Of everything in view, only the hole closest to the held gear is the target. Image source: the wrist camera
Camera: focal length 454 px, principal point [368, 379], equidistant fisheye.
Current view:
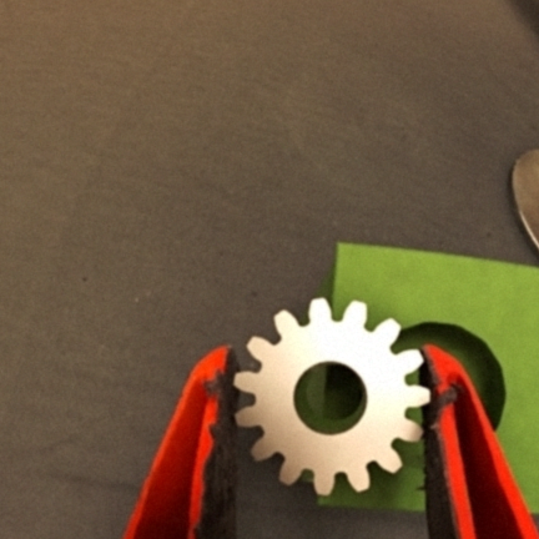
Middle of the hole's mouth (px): [434, 398]
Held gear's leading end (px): [334, 392]
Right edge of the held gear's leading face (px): [414, 391]
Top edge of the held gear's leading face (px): [334, 312]
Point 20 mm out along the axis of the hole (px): [449, 413]
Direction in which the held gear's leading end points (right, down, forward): [-0.04, -0.02, 1.00]
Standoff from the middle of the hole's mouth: 9 mm
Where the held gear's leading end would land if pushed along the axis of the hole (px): [335, 386]
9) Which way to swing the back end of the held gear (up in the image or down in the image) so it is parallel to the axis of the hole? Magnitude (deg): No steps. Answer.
Down, 7°
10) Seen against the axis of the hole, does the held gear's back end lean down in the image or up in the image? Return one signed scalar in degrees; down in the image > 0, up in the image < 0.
-7
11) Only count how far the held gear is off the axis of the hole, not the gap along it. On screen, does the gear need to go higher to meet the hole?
No
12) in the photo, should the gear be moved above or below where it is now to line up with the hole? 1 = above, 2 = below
2
